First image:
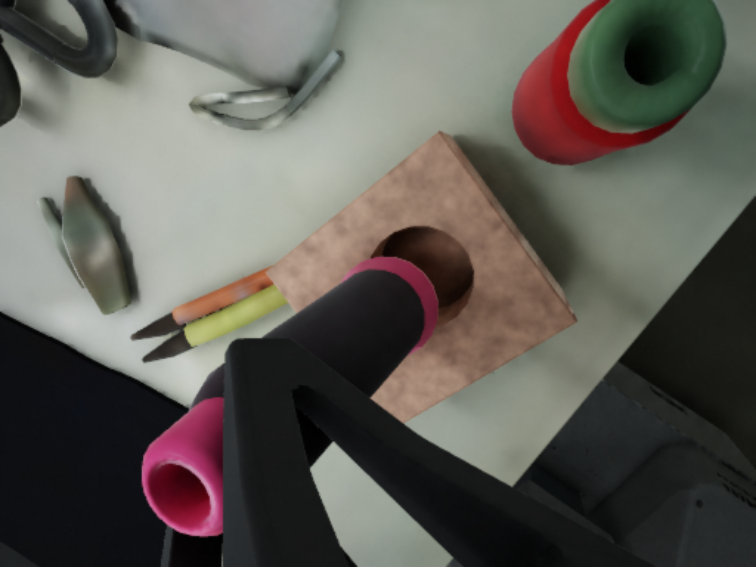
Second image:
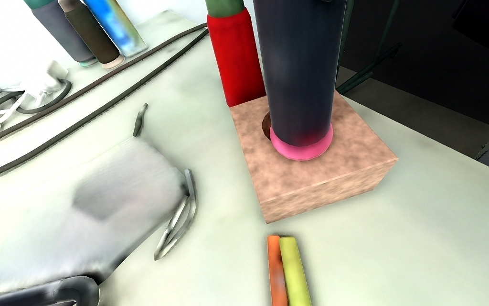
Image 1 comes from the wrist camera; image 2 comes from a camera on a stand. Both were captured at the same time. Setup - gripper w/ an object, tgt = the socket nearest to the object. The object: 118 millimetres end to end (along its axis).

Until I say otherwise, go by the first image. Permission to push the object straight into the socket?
Not yet. Tilt the object's rear end 6° right, pivoting on its leading end. Move the object 11 mm right and 10 mm toward the top of the picture. Then slide it straight in.
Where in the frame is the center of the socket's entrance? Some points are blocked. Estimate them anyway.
[418, 279]
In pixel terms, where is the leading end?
[388, 306]
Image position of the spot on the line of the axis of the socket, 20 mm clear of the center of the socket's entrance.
[410, 293]
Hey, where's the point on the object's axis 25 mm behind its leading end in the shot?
[364, 327]
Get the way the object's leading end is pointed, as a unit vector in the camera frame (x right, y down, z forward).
[0.33, -0.24, 0.91]
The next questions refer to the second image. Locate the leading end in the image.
[300, 134]
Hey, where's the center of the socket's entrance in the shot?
[289, 123]
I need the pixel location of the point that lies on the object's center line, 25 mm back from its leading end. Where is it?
[300, 109]
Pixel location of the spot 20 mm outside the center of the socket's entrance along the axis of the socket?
[289, 102]
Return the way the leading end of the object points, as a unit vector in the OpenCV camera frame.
[0.23, 0.47, 0.85]
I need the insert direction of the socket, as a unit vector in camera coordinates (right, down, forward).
[0.19, 0.56, 0.80]
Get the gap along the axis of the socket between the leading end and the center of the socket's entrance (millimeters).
4 mm
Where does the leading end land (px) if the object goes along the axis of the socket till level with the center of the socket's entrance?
[299, 137]
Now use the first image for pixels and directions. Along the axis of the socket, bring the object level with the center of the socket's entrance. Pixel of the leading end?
[390, 303]
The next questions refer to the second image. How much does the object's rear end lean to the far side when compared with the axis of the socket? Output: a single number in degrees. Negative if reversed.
-6
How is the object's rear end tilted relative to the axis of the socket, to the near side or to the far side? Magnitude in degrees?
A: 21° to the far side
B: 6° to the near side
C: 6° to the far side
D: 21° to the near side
B
